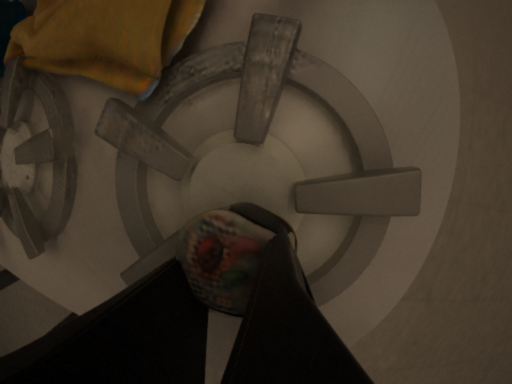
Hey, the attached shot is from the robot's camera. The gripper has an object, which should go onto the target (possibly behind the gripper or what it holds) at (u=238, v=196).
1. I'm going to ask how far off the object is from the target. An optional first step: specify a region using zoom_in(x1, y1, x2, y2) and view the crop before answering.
zoom_in(140, 134, 390, 384)
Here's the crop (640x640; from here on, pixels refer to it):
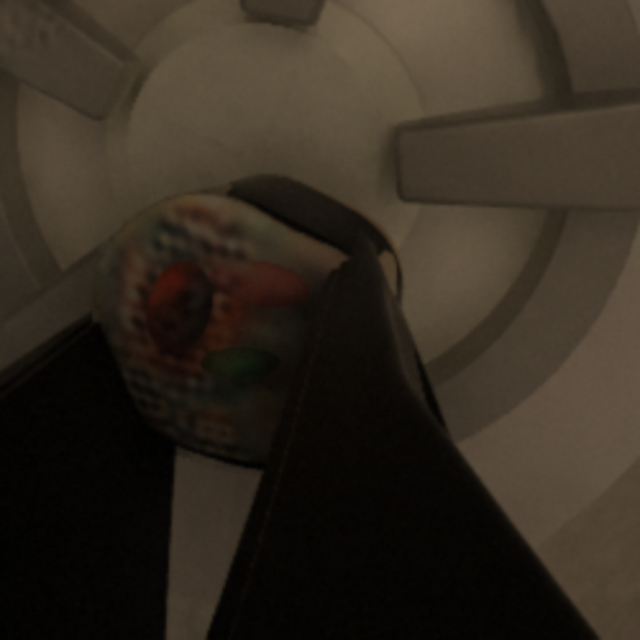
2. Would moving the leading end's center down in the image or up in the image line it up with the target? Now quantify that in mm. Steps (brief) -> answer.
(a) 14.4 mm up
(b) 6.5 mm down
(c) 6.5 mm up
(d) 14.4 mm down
Leading end at [287, 288], target at [252, 161]
Gap along the axis ≈ 15.5 mm
Pushed straight on, it lands at [303, 251]
Its miss has a component of 87.8 px down in the image
Scale that way ≈ 6.09 px/mm
Offset = 87.8 / 6.09 = 14.4 mm
Answer: a
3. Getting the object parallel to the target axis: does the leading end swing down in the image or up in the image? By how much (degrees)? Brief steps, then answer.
Leading end at [287, 288]
20 mm back along its center line: [256, 358]
If it were straight, that would be at [258, 358]
The difference has a component of 0.6 px down in the image
At about 7.78 px/mm, that's 0.6 / 7.78 = 0.1 mm
Its rear end leans asin(0.1 / 20) = 0° that way
Answer: 0°
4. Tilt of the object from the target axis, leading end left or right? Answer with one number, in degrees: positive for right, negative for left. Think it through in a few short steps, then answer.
Leading end at [287, 288]
20 mm back along its center line: [256, 358]
If it were straight, that would be at [258, 358]
The difference has a component of 2.3 px left
At about 8.9 px/mm, that's 2.3 / 8.9 = 0.3 mm
Its rear end leans asin(0.3 / 20) = 1° that way, so its leading end points right
Answer: 1
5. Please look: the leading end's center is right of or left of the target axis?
Right
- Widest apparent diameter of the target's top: 271 px
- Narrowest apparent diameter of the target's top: 258 px
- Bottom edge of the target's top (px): [254, 289]
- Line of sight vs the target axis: 17°
